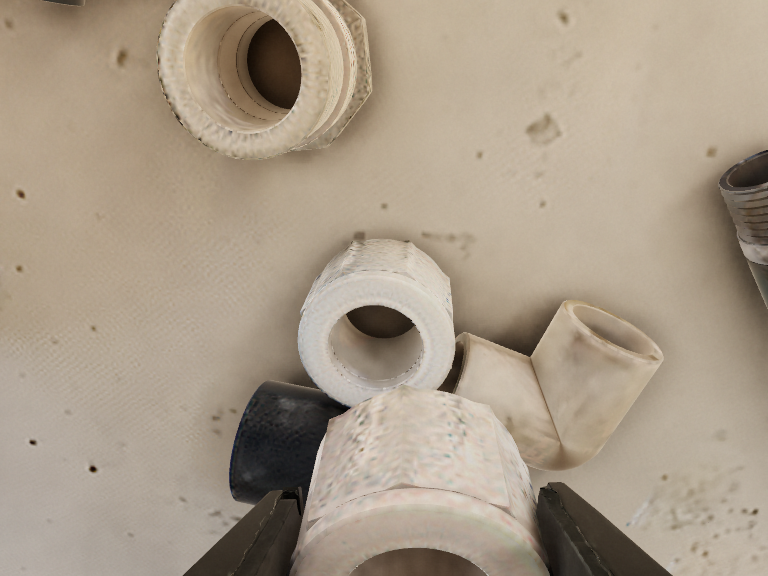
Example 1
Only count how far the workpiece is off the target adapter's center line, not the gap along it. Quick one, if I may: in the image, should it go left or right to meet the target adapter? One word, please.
left
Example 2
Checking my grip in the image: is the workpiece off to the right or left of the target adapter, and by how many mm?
Right, 11.0 mm
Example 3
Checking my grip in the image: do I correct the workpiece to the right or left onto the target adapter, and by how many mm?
Left, 11.0 mm
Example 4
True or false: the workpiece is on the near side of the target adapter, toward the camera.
False
